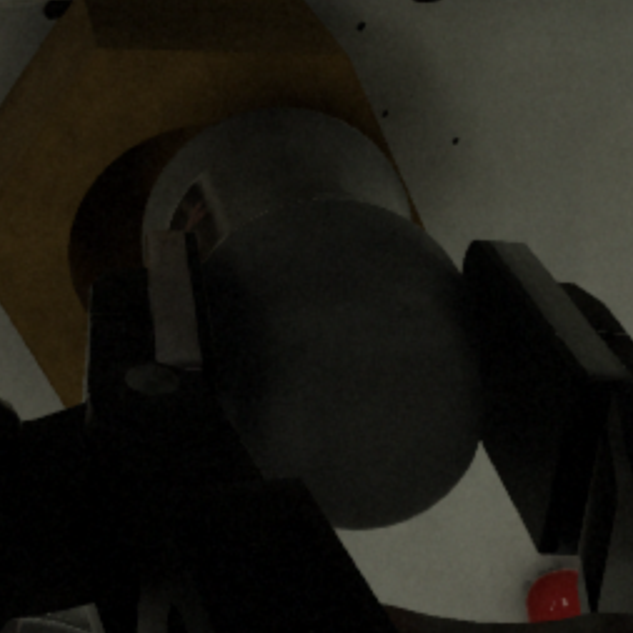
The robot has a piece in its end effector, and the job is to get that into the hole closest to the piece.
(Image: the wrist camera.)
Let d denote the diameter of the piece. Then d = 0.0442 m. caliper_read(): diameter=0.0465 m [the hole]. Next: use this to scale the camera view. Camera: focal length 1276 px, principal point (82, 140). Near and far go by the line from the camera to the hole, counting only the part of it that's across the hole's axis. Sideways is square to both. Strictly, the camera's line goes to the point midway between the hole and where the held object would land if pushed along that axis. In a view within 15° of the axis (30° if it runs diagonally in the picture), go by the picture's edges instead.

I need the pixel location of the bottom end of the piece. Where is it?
(274, 236)
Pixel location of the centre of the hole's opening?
(203, 249)
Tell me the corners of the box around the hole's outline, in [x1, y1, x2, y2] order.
[68, 123, 336, 364]
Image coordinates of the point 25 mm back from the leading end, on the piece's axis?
(299, 288)
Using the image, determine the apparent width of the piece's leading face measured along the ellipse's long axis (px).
269
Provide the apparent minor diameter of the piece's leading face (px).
252
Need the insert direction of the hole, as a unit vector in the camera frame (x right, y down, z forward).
[-0.08, -0.40, 0.91]
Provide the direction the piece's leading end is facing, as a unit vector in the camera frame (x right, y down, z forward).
[0.00, -0.23, 0.97]
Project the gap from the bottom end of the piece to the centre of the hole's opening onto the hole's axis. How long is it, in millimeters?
6.3 mm
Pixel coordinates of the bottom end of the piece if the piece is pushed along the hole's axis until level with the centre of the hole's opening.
(266, 219)
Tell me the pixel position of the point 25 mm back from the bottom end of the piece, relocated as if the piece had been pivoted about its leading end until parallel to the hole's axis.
(311, 315)
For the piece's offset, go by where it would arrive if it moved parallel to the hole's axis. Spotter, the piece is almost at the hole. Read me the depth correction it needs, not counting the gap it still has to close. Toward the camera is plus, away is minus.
-1.0 mm
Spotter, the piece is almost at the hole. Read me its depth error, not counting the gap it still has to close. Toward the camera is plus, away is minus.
+1.0 mm
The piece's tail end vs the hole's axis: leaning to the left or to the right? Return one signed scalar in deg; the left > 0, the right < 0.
+1
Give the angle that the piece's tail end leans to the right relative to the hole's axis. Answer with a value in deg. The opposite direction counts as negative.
-1
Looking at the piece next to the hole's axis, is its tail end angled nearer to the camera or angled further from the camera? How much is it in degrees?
11° nearer
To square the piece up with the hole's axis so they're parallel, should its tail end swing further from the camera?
yes
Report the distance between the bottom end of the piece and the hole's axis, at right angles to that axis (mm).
11.9
